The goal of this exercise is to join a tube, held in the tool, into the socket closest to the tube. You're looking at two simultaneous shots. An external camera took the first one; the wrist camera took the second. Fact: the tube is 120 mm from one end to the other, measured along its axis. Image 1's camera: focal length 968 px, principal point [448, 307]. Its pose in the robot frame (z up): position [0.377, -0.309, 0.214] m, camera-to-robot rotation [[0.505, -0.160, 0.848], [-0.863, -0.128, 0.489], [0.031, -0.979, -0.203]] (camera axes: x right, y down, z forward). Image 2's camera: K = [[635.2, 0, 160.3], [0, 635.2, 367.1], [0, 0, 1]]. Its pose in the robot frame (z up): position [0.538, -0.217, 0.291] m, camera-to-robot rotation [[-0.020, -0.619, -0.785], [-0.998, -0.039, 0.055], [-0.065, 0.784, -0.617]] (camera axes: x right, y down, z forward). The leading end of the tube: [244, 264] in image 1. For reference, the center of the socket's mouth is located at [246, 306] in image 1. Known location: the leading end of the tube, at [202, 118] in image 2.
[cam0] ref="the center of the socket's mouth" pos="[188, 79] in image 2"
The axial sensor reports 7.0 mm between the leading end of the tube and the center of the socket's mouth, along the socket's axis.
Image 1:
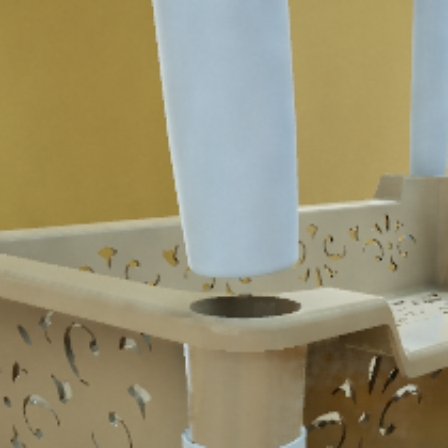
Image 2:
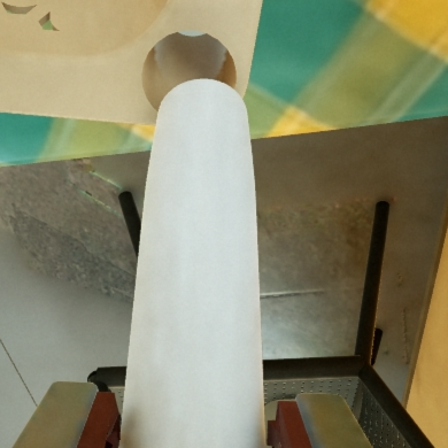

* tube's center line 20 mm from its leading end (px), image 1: [231, 121]
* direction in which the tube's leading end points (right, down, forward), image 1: [0.02, 0.95, 0.30]
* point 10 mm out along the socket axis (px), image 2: [186, 110]
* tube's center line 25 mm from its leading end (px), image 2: [198, 226]
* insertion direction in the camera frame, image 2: [0.06, -0.78, 0.62]
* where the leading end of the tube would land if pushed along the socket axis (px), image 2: [203, 96]
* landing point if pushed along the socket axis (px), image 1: [245, 312]

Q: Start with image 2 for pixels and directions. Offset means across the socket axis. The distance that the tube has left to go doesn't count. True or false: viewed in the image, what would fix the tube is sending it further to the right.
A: False

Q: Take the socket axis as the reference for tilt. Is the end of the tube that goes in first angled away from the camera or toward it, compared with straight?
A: toward

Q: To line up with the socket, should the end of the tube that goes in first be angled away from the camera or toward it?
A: away

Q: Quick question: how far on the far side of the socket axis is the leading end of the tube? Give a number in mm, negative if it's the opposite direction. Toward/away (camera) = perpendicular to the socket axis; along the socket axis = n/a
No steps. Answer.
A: 3.0

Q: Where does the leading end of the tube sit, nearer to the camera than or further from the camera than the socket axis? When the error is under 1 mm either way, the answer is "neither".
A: further
